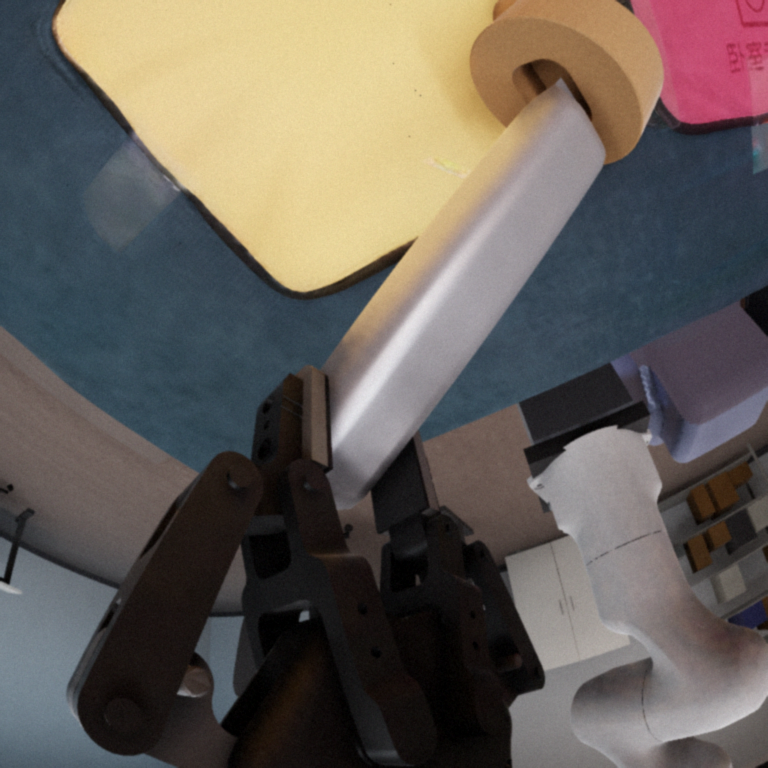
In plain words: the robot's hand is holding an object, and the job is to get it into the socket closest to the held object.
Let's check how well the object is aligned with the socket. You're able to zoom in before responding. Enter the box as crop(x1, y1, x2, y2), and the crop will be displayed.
crop(338, 0, 768, 430)
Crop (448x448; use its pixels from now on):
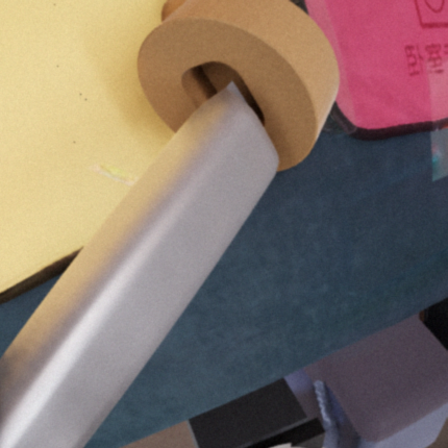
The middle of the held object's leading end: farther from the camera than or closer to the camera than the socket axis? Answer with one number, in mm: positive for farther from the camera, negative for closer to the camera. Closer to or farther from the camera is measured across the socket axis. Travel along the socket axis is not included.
-6
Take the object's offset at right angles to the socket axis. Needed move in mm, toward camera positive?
-6 mm
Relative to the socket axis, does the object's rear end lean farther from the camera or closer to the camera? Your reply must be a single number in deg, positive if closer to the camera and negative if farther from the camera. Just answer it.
-3
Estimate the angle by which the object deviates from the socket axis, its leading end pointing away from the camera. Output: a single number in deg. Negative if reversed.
-3
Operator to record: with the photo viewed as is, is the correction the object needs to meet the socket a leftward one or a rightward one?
Leftward
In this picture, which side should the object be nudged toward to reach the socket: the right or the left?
It should be nudged toward the left.
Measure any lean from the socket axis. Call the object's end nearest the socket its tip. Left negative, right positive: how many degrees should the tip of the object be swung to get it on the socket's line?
-2°
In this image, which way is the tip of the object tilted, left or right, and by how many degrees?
Right, 2 degrees
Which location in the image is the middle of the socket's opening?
[222, 101]
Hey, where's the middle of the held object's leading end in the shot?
[254, 116]
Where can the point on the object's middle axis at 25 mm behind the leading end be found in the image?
[228, 151]
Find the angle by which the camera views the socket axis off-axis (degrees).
44
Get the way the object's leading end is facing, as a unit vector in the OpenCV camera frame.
[0.59, -0.80, -0.10]
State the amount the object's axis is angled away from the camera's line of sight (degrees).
46
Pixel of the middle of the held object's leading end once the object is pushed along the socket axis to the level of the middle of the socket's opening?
[257, 112]
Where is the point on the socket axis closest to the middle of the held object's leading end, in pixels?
[220, 105]
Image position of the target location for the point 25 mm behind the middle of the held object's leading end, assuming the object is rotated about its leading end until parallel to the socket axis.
[231, 151]
